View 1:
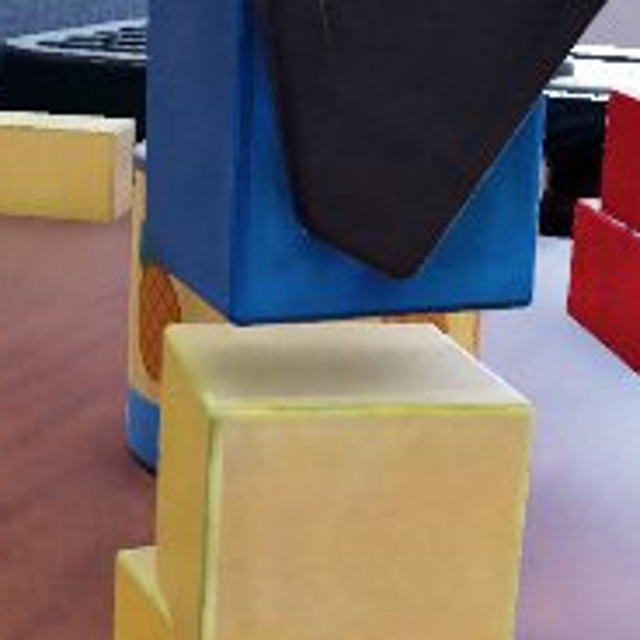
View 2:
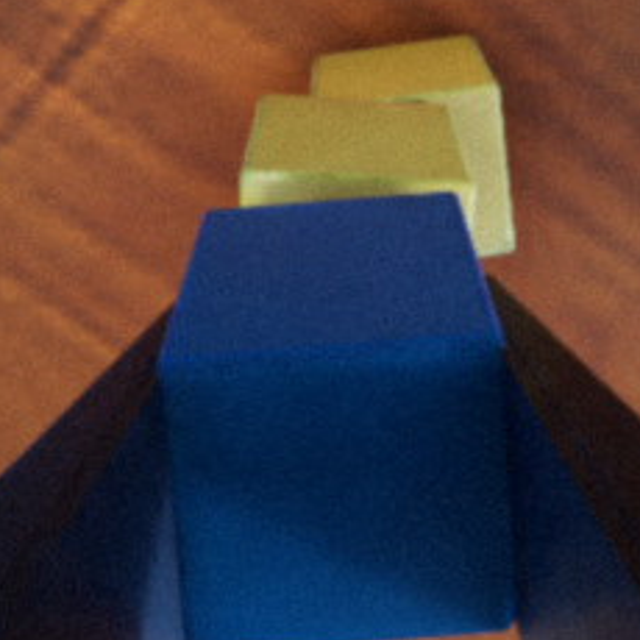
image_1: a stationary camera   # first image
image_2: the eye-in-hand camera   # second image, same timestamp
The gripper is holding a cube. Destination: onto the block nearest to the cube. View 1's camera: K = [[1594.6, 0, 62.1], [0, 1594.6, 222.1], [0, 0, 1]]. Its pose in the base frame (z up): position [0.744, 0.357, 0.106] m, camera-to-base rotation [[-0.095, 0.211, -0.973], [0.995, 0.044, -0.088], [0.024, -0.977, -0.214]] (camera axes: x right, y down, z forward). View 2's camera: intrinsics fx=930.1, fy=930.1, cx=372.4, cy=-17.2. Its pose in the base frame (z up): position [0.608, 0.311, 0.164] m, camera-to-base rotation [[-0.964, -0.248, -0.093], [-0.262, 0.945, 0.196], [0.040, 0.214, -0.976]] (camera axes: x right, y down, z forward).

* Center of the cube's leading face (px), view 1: (327, 281)
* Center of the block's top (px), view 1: (333, 360)
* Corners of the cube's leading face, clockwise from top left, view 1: (140, 254), (403, 241), (539, 310), (232, 330)
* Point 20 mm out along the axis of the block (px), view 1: (345, 164)
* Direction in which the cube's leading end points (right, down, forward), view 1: [-0.01, 0.98, 0.21]
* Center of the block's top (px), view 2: (353, 290)
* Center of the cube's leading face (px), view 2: (339, 317)
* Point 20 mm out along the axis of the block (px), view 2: (357, 393)
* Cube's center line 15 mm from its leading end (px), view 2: (340, 399)
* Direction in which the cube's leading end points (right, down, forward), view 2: [-0.04, -0.20, 0.98]
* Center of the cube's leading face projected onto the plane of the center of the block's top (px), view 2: (339, 277)
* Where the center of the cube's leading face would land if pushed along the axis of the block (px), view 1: (322, 366)
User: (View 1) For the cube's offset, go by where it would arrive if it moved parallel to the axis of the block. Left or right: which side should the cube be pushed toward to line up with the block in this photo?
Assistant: right
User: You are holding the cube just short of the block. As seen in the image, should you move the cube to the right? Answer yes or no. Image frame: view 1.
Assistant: Yes
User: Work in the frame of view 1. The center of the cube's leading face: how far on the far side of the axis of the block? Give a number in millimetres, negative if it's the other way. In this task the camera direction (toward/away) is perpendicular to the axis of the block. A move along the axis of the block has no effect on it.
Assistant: -2.3
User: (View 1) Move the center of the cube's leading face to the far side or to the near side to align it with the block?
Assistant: Far side
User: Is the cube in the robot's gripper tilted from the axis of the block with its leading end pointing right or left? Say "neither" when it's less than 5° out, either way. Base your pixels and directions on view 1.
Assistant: neither
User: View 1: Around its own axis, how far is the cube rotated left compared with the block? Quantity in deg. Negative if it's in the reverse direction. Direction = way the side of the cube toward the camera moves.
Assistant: -6
